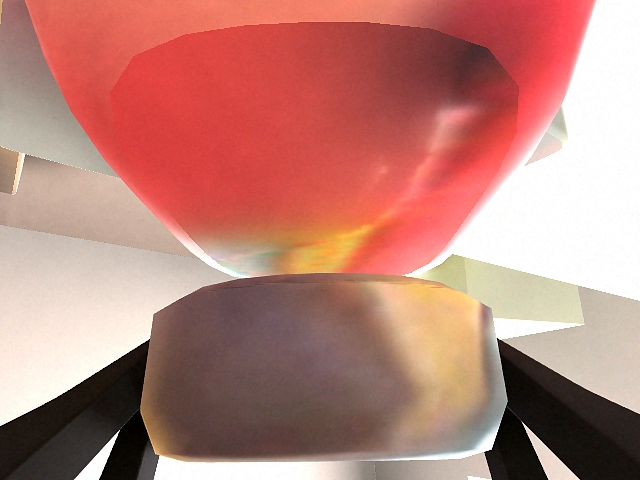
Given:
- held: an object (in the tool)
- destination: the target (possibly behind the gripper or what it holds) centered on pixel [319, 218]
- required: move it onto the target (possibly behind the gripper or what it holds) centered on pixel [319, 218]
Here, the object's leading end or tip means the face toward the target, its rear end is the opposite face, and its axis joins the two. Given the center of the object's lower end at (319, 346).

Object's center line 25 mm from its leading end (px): (321, 442)
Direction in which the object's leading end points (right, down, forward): [-0.01, -0.91, 0.42]
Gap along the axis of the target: 27.0 mm
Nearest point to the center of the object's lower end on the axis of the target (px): (319, 331)
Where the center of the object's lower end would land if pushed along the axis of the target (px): (320, 255)

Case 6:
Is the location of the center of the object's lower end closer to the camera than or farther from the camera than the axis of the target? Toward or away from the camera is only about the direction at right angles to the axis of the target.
Farther

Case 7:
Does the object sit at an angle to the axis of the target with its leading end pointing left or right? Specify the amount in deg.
Left, 1°

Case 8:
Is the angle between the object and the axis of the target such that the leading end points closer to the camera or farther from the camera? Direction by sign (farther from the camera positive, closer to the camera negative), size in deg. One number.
6
